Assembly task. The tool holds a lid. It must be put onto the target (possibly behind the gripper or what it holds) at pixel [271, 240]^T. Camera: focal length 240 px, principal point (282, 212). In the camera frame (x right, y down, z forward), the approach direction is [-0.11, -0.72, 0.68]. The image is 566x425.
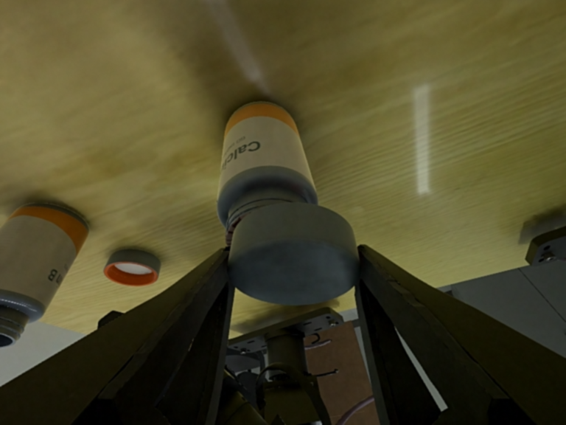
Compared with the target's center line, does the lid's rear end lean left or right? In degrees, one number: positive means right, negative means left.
-7

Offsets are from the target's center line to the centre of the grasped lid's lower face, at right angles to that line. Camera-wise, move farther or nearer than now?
Farther

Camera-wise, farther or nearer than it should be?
Nearer
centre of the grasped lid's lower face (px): (293, 244)
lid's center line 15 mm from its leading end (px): (293, 276)
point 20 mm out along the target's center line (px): (275, 281)
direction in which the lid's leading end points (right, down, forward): [0.02, -0.73, 0.68]
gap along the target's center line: 6.0 mm
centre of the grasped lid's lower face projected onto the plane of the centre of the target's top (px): (291, 233)
